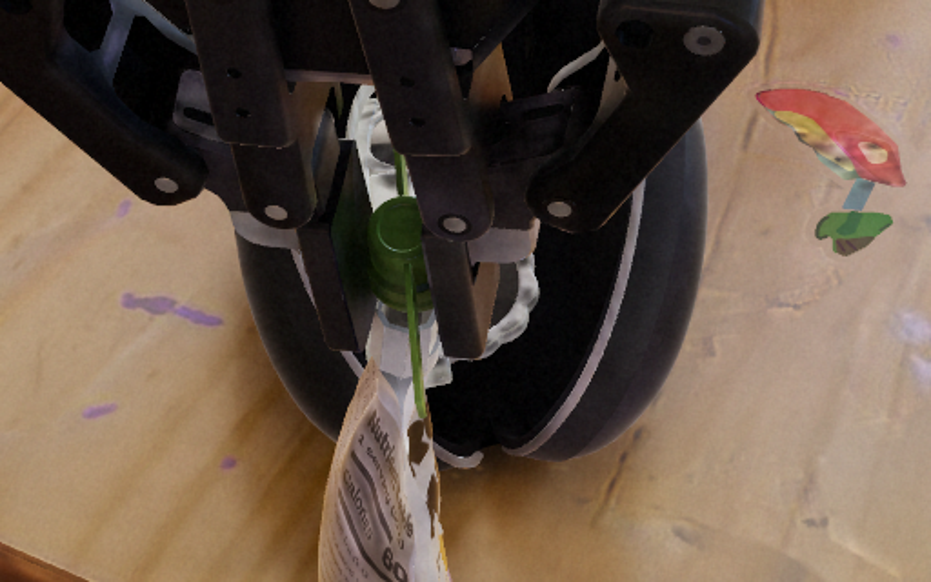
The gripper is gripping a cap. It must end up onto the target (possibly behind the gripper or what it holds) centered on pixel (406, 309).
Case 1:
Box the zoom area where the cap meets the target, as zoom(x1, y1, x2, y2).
zoom(280, 120, 560, 400)
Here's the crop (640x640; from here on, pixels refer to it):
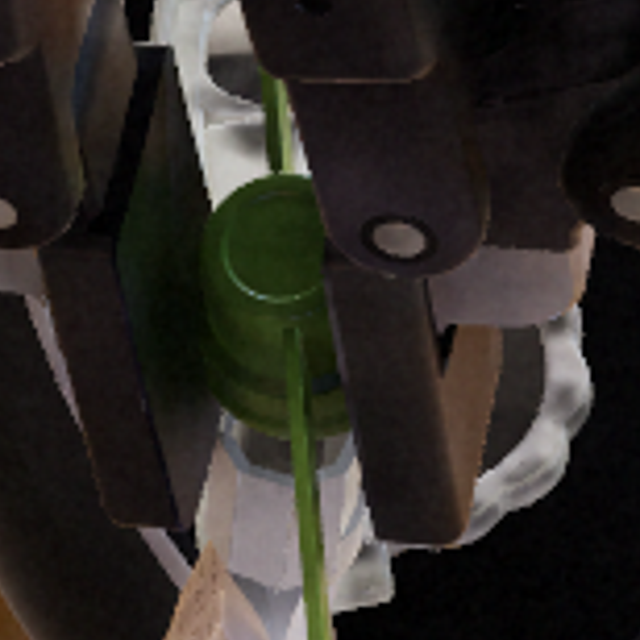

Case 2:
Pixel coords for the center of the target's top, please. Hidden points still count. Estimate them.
(289, 432)

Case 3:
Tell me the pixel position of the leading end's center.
(308, 338)

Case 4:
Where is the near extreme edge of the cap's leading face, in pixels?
(303, 443)

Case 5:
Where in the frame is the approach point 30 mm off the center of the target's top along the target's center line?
(318, 168)

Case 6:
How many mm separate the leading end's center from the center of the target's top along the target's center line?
11 mm

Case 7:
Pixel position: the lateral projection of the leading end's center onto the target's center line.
(299, 341)

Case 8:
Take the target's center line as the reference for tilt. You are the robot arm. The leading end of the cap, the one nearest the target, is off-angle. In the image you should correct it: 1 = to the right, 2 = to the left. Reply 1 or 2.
2

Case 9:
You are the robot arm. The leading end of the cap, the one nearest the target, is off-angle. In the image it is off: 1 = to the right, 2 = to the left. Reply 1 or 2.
1

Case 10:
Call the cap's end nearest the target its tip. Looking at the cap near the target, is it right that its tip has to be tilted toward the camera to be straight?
Yes

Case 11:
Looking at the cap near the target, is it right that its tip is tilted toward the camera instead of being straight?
No

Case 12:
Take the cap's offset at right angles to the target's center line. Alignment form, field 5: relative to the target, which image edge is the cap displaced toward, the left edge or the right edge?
Right edge

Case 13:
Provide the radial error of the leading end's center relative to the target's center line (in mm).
1
